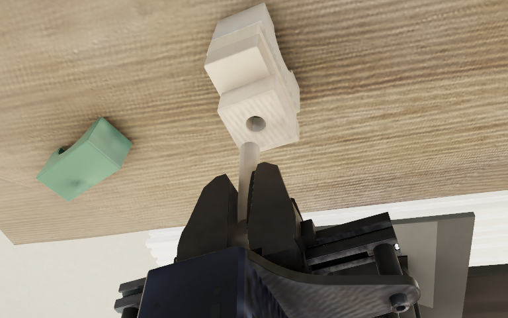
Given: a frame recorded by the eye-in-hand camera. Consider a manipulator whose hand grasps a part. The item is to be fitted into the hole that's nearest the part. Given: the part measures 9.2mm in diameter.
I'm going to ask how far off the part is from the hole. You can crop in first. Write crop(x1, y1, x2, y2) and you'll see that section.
crop(210, 90, 310, 190)
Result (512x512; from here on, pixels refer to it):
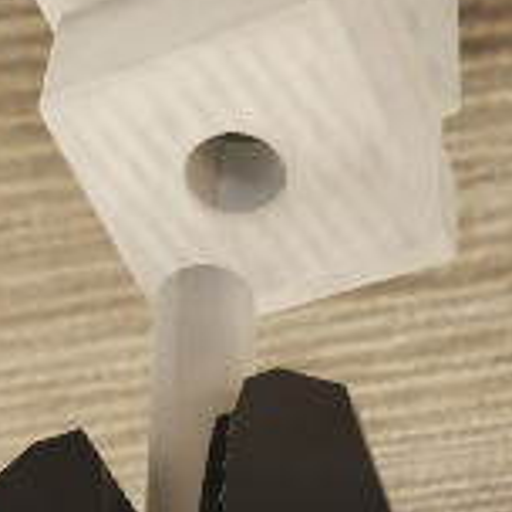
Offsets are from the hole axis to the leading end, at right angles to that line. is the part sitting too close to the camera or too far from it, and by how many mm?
too far from the camera, 3 mm
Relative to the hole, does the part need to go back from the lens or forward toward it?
Forward toward the lens, 3 mm.
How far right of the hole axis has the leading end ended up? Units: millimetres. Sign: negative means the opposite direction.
-1
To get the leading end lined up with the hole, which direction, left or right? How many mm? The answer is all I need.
1 mm right
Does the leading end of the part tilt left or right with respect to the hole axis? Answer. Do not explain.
Left
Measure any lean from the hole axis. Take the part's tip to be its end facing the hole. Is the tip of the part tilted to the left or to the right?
The tip is tilted to the left.
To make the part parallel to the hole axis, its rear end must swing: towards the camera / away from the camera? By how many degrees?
1° away
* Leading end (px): [204, 302]
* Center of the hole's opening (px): [234, 177]
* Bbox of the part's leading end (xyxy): [154, 262, 254, 341]
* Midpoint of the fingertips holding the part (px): [206, 494]
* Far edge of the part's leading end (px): [199, 341]
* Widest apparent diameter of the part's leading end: 100 px
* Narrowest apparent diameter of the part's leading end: 79 px
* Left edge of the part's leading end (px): [154, 298]
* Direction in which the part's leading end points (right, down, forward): [0.00, -0.64, 0.77]
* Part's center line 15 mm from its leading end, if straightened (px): [191, 411]
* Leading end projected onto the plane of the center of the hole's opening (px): [216, 203]
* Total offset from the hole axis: 4 mm
